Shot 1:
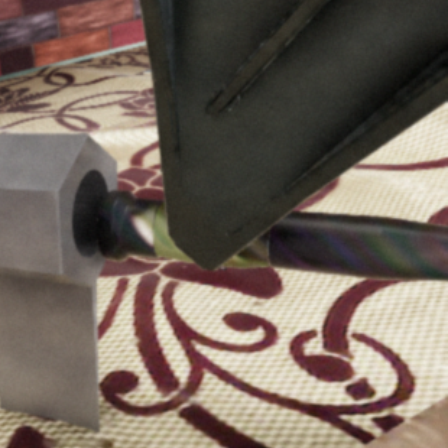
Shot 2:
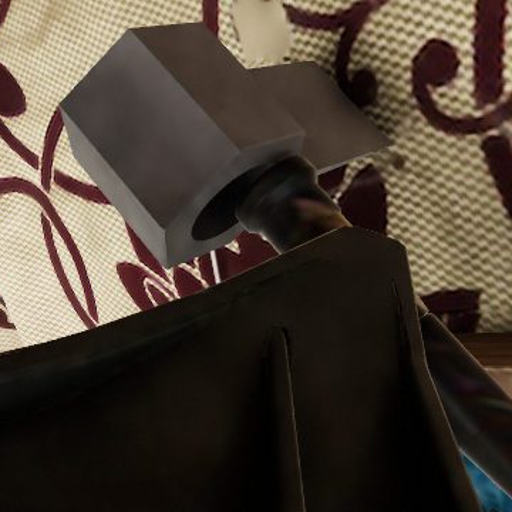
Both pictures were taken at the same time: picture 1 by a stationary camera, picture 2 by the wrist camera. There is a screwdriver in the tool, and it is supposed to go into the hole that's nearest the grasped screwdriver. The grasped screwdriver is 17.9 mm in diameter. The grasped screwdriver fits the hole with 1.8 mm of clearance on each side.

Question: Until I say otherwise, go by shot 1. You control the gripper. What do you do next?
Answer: Shift the screwdriver 2.3 mm up in the image and 6.8 mm closer to the camera. Then slide it straight in.
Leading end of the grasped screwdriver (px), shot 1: (109, 224)
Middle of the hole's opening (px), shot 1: (91, 214)
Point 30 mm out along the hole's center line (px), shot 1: (218, 223)
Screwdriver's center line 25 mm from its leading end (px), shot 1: (211, 233)
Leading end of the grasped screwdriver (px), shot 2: (269, 186)
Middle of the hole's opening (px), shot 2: (235, 203)
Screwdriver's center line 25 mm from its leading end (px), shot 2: (355, 281)
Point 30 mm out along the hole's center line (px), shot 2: (336, 318)
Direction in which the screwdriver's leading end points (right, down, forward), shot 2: [-0.64, -0.72, 0.28]
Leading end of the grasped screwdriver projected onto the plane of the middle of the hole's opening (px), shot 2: (261, 178)
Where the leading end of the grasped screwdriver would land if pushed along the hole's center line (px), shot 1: (101, 224)
